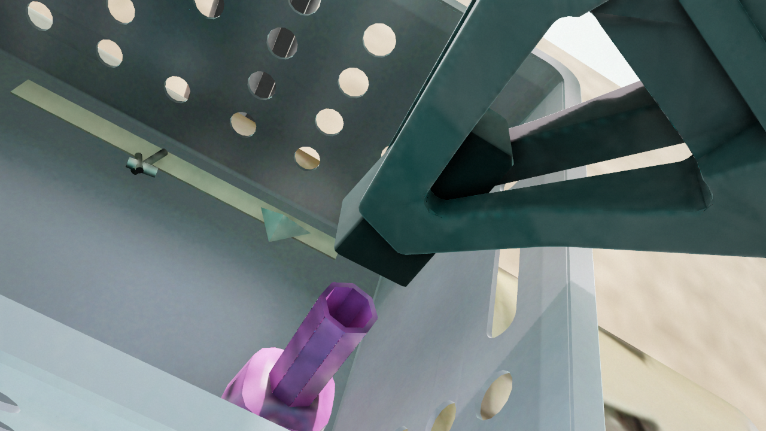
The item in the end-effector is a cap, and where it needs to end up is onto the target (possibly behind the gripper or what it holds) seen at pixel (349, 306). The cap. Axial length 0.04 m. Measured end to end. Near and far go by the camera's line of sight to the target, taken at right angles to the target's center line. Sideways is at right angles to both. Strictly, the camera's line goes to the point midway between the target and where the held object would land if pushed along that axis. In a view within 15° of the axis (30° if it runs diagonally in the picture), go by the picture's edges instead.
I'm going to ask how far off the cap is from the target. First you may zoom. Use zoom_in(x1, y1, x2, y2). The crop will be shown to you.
zoom_in(240, 31, 640, 431)
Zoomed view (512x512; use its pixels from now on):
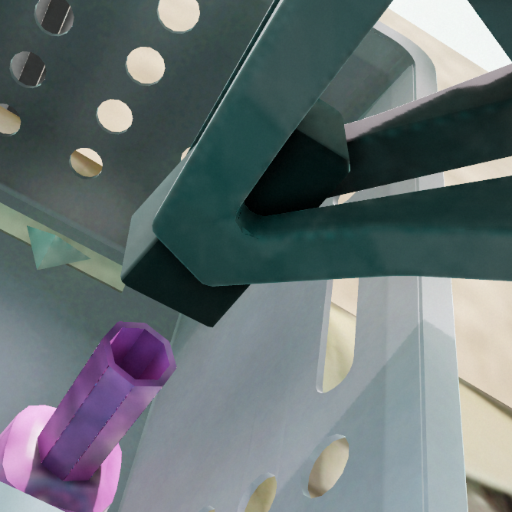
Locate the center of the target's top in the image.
(140, 353)
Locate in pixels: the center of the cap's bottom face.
(172, 268)
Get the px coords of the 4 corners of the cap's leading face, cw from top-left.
(132, 211), (218, 257), (214, 330), (119, 282)
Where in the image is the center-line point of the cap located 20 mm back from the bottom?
(235, 197)
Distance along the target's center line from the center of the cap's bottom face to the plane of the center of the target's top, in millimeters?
14.2 mm
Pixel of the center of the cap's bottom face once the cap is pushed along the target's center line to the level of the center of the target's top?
(141, 314)
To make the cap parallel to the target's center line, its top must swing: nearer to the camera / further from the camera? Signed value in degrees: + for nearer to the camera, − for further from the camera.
4
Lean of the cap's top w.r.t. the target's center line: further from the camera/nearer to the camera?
Further
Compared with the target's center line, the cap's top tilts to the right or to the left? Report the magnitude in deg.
Right, 6°
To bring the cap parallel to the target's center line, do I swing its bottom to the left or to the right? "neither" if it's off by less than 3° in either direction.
Right
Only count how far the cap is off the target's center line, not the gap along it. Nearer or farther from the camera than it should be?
farther
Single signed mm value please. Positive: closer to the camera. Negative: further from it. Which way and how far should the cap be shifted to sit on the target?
8.5
